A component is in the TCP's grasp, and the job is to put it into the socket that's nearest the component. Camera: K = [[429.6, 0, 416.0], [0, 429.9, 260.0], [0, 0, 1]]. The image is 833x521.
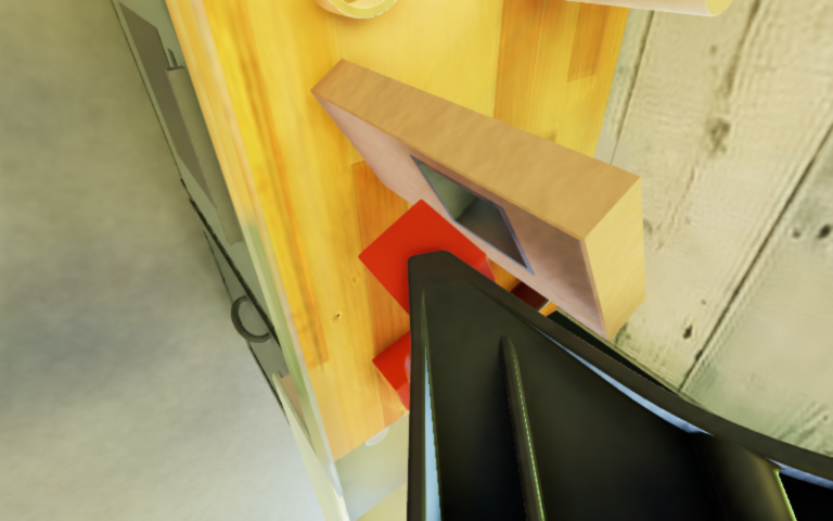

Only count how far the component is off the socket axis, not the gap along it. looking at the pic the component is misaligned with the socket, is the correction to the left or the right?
to the left
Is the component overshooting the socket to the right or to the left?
right
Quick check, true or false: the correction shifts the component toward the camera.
True
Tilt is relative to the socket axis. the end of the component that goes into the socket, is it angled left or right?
right
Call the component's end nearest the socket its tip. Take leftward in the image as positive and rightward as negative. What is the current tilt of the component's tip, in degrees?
-5°
